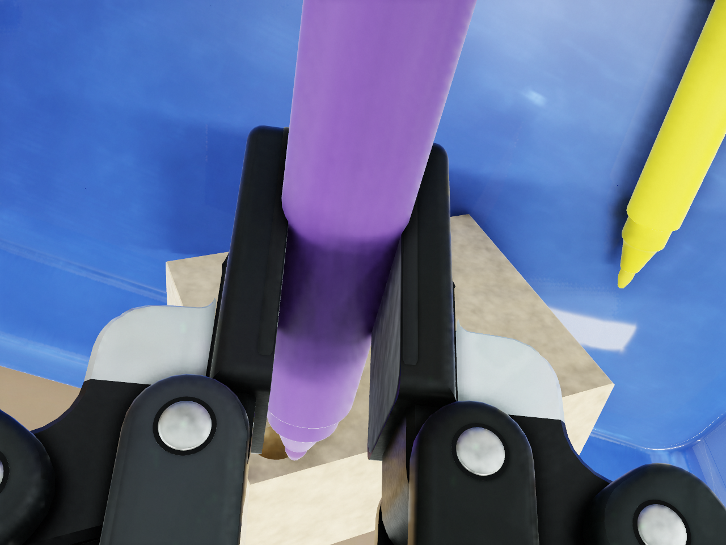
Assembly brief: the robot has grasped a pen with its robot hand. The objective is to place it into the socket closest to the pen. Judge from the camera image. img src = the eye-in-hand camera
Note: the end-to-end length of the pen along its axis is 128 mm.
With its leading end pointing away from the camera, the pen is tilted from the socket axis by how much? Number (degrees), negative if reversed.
12.3

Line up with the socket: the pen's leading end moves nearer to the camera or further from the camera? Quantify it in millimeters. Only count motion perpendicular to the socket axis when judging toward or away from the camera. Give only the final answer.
6.5 mm further

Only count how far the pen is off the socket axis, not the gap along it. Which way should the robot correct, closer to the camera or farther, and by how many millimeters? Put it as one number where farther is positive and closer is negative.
+6.5 mm

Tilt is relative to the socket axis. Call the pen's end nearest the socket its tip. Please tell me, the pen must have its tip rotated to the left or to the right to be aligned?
To the right.

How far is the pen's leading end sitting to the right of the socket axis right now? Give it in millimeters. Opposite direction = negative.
4.1

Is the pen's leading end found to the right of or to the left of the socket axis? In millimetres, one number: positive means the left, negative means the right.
-4.1
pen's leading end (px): [294, 457]
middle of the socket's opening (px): [274, 442]
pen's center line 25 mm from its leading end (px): [306, 395]
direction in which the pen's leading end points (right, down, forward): [-0.16, 0.61, 0.78]
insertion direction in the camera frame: [-0.13, 0.76, 0.63]
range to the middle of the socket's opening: 16.4 cm
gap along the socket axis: 4.6 mm
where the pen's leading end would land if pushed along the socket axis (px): [292, 471]
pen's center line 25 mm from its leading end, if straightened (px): [305, 369]
